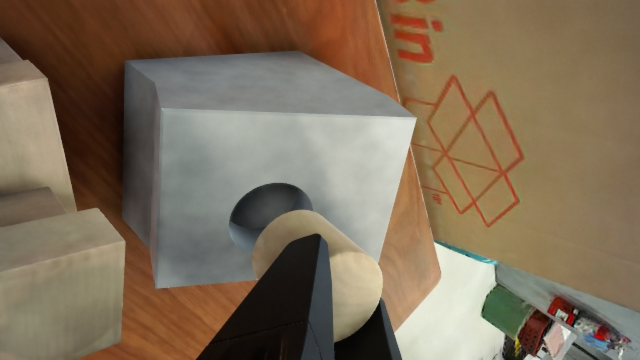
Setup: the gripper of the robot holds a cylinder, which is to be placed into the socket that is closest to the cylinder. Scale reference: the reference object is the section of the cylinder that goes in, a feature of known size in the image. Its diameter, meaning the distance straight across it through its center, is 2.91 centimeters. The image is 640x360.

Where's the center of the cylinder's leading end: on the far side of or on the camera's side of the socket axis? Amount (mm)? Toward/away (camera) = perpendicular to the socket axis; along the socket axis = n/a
far side, 2 mm
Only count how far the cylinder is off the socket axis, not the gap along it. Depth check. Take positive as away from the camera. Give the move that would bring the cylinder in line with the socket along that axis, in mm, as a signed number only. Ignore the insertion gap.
-2
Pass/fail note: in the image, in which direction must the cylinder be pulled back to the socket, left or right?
Left
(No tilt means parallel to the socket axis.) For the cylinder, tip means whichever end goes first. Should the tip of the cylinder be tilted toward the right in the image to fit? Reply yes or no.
yes
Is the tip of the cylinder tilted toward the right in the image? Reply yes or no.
no
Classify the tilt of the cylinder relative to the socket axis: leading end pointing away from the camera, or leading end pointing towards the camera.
away
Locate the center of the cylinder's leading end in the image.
[293, 250]
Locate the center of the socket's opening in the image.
[272, 220]
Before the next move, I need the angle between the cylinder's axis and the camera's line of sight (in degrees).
39°
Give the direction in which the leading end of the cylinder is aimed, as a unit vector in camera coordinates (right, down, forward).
[-0.48, -0.34, 0.81]
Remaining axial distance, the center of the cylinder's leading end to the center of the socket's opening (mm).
18 mm
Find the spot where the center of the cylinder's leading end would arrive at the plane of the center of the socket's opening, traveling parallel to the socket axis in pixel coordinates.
[278, 221]
